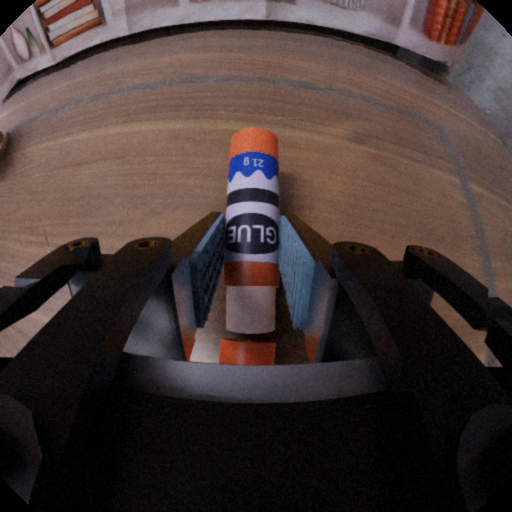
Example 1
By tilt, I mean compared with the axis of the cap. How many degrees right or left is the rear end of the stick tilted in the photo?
4° left.
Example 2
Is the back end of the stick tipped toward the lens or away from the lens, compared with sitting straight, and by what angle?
Toward the lens, 11°
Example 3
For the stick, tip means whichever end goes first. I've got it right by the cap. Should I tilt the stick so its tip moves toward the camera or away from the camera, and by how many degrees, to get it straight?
Tip toward the camera, 11°
